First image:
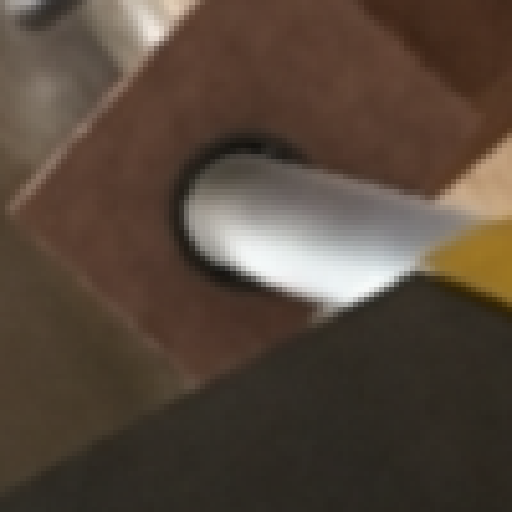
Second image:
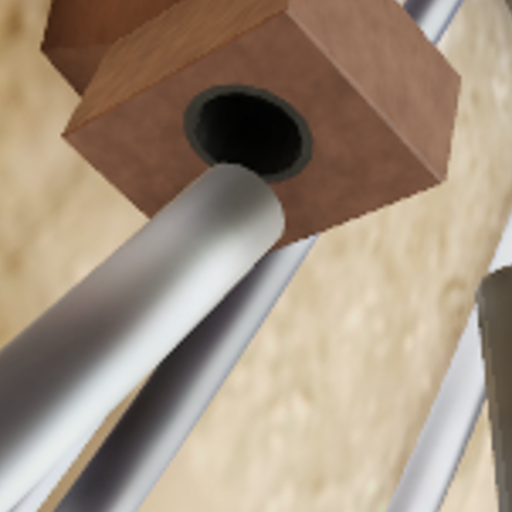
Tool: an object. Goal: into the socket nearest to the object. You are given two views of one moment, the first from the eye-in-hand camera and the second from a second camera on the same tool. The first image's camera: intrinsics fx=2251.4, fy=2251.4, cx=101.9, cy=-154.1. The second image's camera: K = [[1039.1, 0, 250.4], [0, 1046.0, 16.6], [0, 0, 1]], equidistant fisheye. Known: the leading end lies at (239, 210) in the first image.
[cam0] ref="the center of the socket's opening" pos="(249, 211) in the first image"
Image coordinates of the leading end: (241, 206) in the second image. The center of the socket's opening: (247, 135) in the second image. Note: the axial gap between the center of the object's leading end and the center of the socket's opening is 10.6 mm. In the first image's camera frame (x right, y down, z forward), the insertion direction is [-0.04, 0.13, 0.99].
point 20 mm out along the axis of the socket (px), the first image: (272, 217)
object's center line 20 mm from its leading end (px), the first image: (334, 241)
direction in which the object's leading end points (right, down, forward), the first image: [-0.36, 0.01, 0.93]
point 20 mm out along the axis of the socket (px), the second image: (201, 261)
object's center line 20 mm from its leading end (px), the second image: (134, 307)
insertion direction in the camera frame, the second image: [0.25, -0.59, 0.77]
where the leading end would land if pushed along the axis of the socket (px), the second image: (263, 142)
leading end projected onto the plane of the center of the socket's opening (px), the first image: (229, 207)

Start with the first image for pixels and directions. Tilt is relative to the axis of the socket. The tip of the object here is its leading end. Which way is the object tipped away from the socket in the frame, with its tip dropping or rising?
rising

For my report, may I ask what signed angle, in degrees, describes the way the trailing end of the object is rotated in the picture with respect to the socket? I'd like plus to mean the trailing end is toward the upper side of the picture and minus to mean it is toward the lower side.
-6.4°

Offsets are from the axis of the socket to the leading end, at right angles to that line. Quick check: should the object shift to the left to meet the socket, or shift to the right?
It should shift to the right.

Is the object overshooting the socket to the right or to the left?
left

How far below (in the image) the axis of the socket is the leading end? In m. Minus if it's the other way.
-0.0004
